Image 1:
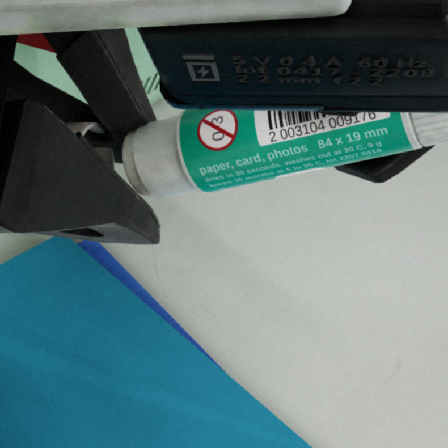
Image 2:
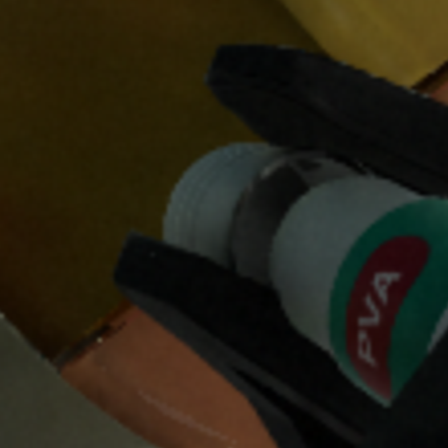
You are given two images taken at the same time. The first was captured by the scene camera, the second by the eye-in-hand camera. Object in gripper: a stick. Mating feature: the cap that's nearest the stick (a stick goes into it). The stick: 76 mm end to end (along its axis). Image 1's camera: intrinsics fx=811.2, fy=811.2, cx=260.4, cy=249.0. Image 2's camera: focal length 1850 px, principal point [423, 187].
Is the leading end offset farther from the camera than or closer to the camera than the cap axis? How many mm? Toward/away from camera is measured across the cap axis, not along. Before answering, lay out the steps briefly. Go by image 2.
Image 2: leading end at [337, 251], cap at [313, 243]
Image 1: leading end at [138, 164], cap at [96, 164]
Let g be the gap along the axis, d the offset away from image 2's camera, and s the offset downward in image 2
s ≈ 0.4 mm
In image 2 it looks 2.5 mm out along the axis: 0.4 g + 0.92 d = 2.5
In image 1 it looks 9.7 mm out along the axis: 0.89 g - 0.45 d + 0.05 s = 9.7
Solving: g = 10.0 mm, d = -1.6 mm
Answer: Closer, 1.6 mm
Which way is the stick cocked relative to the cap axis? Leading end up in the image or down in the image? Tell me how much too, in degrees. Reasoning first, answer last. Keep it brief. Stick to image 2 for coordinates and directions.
Leading end at [337, 251]
10 mm back along its center line: [387, 281]
If it were straight, that would be at [380, 260]
The difference has a component of 19.4 px down in the image
At about 10.6 px/mm, that's 19.4 / 10.6 = 1.8 mm
Its rear end leans asin(1.8 / 10) = 10° that way, so its leading end points up in the image
Answer: Up, 10°
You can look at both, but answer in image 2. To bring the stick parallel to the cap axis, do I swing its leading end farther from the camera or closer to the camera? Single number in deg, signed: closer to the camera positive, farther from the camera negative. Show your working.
Leading end at [337, 251]
10 mm back along its center line: [387, 281]
If it were straight, that would be at [380, 260]
The difference has a component of 12.0 px farther from the camera
At about 9.51 px/mm, that's 12.0 / 9.51 = 1.3 mm
Its rear end leans asin(1.3 / 10) = 7° that way, so its leading end points closer to the camera
Answer: -7
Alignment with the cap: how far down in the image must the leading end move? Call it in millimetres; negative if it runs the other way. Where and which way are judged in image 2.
-0.4
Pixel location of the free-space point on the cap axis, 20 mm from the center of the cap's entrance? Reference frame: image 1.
[176, 164]
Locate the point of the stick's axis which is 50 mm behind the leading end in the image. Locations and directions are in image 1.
[343, 116]
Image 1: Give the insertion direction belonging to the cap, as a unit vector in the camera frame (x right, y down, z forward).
[-0.96, -0.03, 0.26]
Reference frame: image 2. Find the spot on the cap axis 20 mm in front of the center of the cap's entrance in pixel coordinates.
[396, 259]
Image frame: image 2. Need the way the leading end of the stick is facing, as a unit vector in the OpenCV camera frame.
[-0.51, -0.25, 0.82]
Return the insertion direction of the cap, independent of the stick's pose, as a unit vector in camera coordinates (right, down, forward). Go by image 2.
[-0.45, -0.05, 0.89]
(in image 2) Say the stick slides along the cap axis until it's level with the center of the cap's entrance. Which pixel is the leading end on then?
[298, 243]
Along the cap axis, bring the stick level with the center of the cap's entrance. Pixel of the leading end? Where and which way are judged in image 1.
[99, 164]
